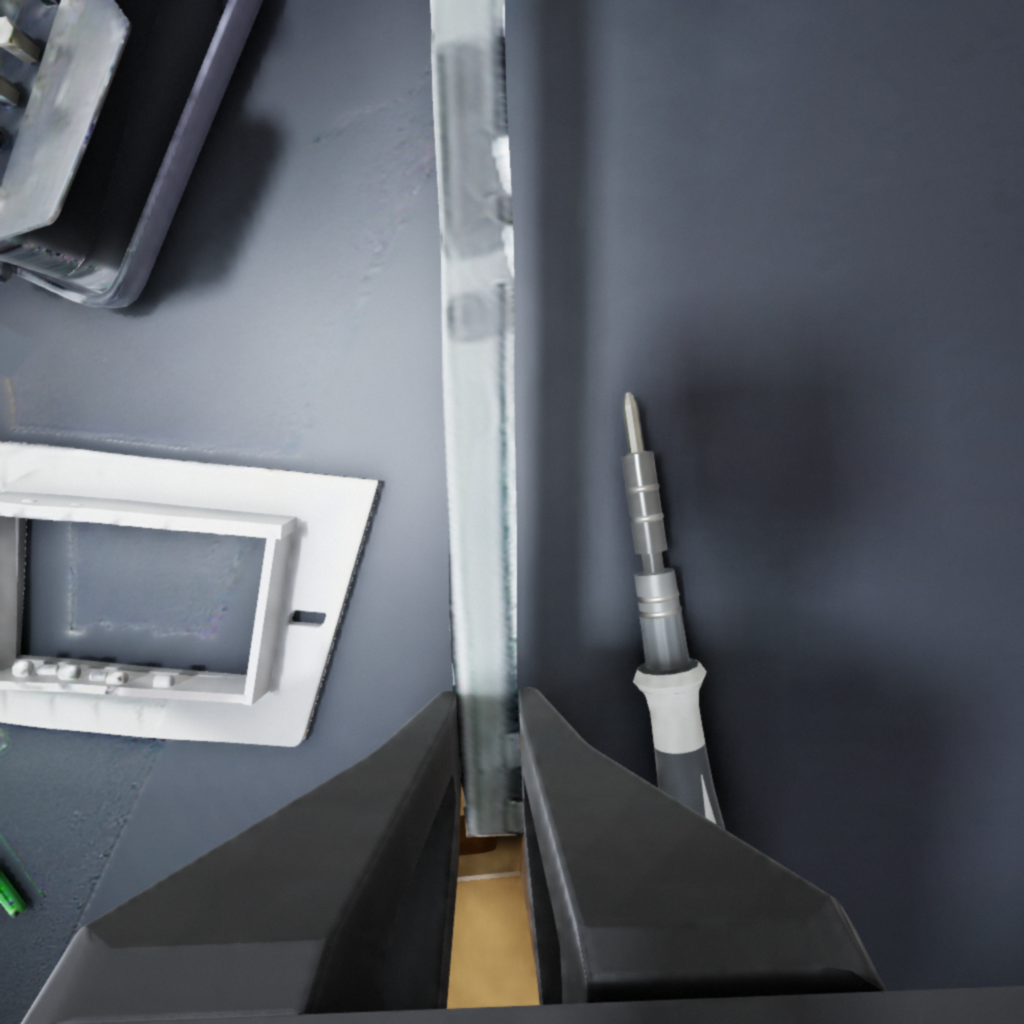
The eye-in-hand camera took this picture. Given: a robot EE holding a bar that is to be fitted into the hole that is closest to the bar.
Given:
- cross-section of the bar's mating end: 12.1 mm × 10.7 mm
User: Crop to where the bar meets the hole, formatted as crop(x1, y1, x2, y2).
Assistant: crop(240, 570, 630, 960)
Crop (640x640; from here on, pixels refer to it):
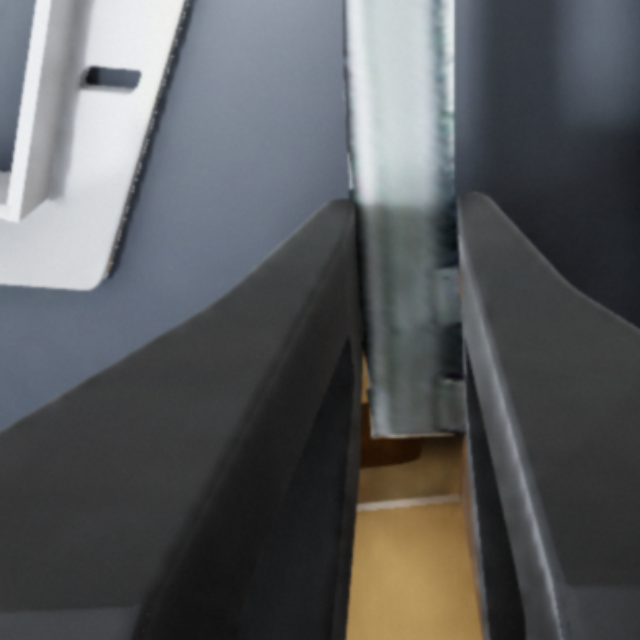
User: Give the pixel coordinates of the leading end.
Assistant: x=417, y=409
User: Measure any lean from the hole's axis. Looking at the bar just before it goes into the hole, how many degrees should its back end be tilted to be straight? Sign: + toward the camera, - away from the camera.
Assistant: -5.0°
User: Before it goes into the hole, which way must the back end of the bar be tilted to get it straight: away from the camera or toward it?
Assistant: The back end must be tilted 5.0° away from the camera.
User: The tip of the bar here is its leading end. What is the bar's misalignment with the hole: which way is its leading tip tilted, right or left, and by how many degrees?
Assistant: Left, 5.9 degrees
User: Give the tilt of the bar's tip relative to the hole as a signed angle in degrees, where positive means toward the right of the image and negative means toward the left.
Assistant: -5.9°
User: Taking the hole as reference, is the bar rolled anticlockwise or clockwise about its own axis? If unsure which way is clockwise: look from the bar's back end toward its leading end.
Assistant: Anticlockwise
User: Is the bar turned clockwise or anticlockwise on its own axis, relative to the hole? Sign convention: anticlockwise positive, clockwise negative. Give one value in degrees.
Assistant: 5.6
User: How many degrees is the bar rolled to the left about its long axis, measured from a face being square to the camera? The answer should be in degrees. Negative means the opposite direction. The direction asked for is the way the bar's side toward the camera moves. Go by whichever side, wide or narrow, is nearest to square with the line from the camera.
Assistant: 0.5
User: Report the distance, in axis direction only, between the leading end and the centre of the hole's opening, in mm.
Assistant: 1.8 mm
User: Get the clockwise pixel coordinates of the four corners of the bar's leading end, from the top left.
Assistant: x=371, y=381, x=462, y=377, x=468, y=439, x=368, y=445
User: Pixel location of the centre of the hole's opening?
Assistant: x=368, y=433
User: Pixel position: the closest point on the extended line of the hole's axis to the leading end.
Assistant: x=365, y=417
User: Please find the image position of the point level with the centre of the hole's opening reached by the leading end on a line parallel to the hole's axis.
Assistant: x=420, y=425
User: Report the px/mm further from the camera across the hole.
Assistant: 4.6
